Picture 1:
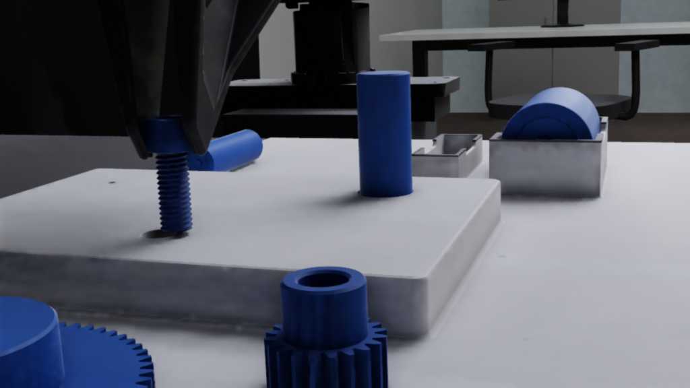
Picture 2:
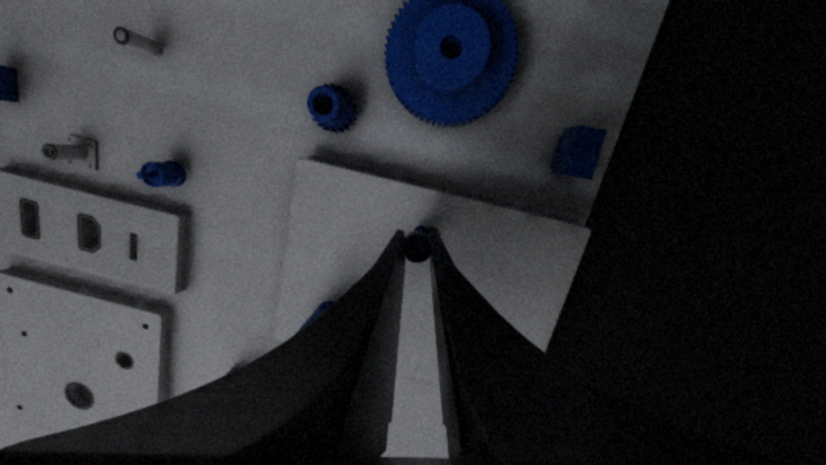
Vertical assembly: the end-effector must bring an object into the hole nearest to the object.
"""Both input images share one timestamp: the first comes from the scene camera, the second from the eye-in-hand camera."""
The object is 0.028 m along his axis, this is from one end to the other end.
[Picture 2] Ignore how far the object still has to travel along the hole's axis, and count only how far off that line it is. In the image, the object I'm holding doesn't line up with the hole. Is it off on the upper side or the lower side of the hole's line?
upper

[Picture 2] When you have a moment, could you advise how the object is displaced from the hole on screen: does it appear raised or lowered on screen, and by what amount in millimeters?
Raised, 1.4 mm

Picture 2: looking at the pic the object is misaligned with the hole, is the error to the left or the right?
to the left
